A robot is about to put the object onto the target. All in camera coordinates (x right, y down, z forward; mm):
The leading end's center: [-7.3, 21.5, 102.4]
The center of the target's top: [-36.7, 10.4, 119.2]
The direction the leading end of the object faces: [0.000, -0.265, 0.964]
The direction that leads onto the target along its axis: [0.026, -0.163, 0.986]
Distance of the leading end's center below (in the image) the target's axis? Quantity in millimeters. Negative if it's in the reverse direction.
8

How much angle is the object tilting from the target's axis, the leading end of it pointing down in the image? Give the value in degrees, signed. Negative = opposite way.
-6

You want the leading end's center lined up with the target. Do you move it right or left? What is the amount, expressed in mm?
Left, 30 mm
